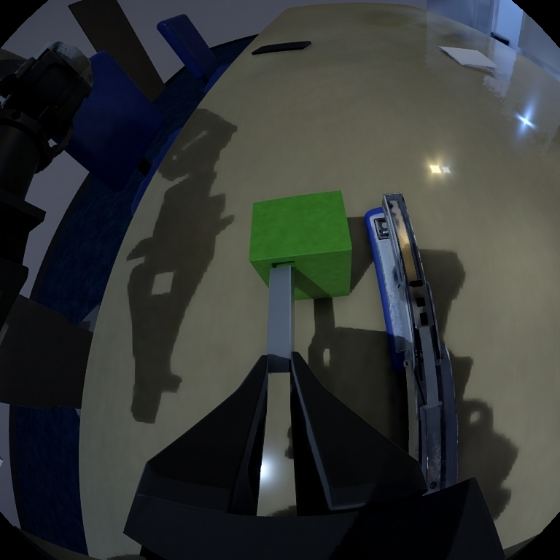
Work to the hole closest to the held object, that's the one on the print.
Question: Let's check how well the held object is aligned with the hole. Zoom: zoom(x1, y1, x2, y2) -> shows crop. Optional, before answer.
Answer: zoom(220, 240, 330, 350)
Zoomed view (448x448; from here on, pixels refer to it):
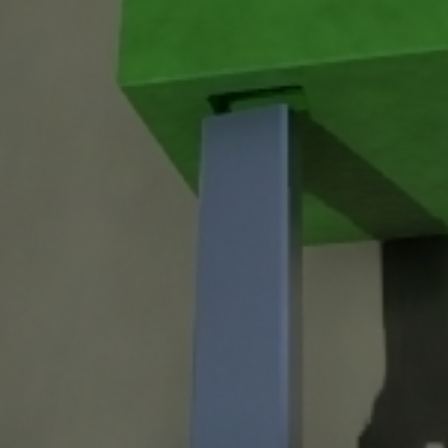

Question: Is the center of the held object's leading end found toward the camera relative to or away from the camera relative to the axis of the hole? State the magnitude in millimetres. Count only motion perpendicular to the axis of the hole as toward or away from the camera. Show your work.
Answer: Leading end at (250, 121), hole at (258, 102)
Gap along the axis ≈ 1.2 mm
Pushed straight in, it lands at (250, 113)
Its miss has a component of 11.0 px away from the camera
Scale that way ≈ 3.67 px/mm
Offset = 11.0 / 3.67 = 3.0 mm
Answer: Away, 3.0 mm

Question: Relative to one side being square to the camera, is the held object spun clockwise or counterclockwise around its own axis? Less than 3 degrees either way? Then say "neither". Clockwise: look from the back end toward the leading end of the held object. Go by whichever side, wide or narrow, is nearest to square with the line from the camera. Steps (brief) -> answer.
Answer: Across its leading end, its midline runs from (209, 129) to (293, 113)
Square to the camera, that would run from (205, 121) to (296, 122)
So it's rolled about 21° counterclockwise
Answer: Counterclockwise

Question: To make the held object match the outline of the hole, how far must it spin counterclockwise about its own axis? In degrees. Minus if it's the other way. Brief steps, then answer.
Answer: Across its leading end, its midline runs from (209, 129) to (293, 113)
Matched to the hole, that would run from (207, 126) to (295, 117)
So it's rolled about 8° counterclockwise
Answer: -8

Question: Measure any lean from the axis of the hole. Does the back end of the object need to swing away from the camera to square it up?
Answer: Yes

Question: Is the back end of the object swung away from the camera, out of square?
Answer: No

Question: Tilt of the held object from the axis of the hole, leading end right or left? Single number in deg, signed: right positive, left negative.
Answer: +1
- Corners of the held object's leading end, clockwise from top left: (200, 118), (285, 102), (301, 125), (218, 140)
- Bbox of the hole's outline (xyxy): [204, 84, 311, 119]
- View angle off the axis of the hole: 62 degrees
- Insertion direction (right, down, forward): [0.00, -0.91, 0.42]
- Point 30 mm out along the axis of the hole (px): (260, 333)
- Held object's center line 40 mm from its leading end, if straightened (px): (252, 433)
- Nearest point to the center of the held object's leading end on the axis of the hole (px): (258, 110)
